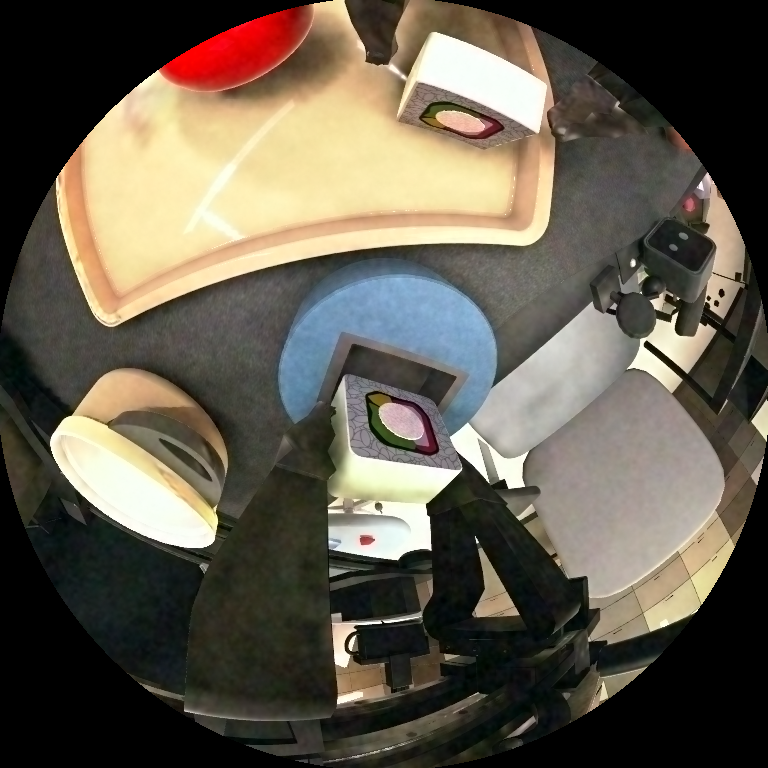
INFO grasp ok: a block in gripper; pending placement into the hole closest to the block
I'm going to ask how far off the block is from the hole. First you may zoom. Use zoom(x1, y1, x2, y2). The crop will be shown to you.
zoom(220, 290, 510, 580)
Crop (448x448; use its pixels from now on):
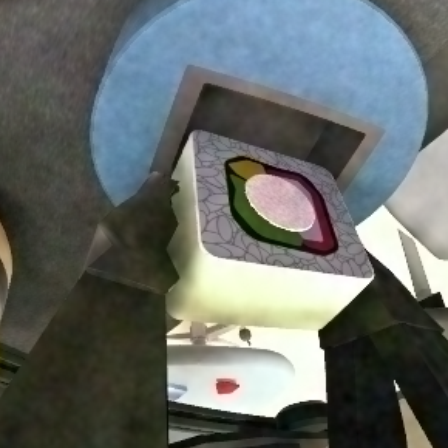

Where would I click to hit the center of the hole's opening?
[269, 153]

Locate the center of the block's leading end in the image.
[246, 180]

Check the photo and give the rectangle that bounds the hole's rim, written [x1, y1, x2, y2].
[167, 81, 367, 208]

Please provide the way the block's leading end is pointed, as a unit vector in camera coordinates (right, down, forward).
[-0.15, -0.59, 0.79]

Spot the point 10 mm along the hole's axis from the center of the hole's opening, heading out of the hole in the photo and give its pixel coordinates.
[277, 181]

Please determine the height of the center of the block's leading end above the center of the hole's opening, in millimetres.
2.3 mm

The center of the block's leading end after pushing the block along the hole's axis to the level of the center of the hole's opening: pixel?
[245, 174]

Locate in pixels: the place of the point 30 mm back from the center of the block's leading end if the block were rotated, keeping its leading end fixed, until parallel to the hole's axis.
[267, 281]

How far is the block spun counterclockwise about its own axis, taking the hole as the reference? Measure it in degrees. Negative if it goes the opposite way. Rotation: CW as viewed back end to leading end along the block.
-2.0

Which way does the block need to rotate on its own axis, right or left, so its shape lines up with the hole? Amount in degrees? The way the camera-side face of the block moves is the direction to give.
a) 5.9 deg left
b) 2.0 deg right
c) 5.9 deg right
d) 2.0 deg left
d

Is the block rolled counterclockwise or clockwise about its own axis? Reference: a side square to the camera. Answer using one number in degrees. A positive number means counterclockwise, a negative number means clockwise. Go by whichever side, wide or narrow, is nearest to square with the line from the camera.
-33.6

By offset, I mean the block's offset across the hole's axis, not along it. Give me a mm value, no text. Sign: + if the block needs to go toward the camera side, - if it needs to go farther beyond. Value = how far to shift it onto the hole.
4.7

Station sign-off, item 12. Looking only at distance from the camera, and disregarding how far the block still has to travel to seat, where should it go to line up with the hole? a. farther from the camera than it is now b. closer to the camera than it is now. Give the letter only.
b

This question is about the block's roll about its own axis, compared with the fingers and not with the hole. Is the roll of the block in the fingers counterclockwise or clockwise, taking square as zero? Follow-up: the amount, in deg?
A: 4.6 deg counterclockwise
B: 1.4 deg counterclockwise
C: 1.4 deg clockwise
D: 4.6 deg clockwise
A

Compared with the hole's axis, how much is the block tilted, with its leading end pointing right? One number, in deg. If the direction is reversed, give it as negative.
-0.2
